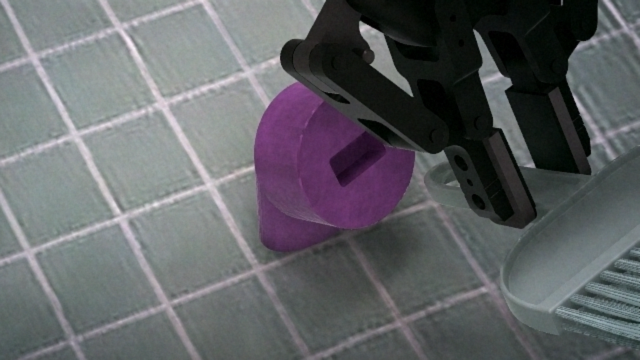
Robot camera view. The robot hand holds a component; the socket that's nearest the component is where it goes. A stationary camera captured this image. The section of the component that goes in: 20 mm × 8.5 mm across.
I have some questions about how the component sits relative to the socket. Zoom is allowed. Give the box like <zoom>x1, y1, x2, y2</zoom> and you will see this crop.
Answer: <zoom>250, 50, 540, 340</zoom>
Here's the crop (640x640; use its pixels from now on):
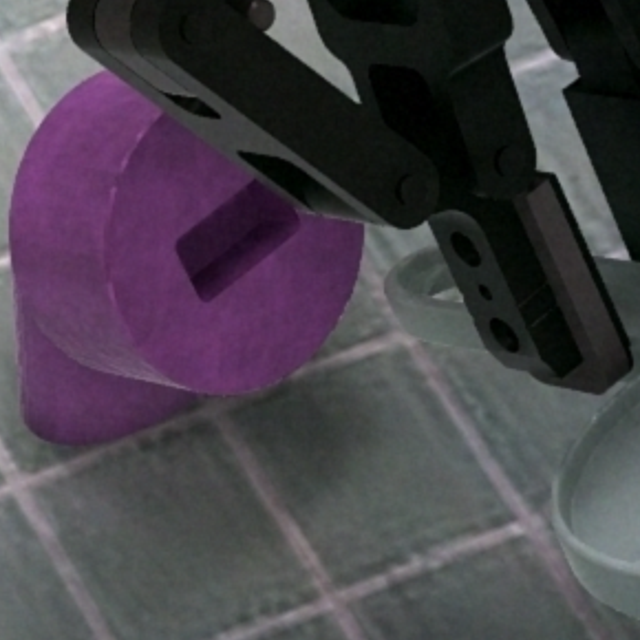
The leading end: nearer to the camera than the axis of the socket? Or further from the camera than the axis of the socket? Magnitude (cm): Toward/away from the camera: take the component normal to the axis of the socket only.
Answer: 1.0 cm further
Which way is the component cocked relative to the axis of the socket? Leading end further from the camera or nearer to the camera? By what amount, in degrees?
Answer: 0°
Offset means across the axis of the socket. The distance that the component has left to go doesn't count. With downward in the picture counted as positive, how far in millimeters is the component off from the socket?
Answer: +3 mm
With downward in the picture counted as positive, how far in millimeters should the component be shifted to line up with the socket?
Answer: -3 mm
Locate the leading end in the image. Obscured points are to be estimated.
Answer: (406, 279)
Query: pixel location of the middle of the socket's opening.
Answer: (238, 235)
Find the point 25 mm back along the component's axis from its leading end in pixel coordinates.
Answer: (500, 297)
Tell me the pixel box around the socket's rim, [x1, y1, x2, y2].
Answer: [171, 164, 303, 307]
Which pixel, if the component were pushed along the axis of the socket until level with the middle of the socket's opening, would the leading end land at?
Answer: (282, 258)
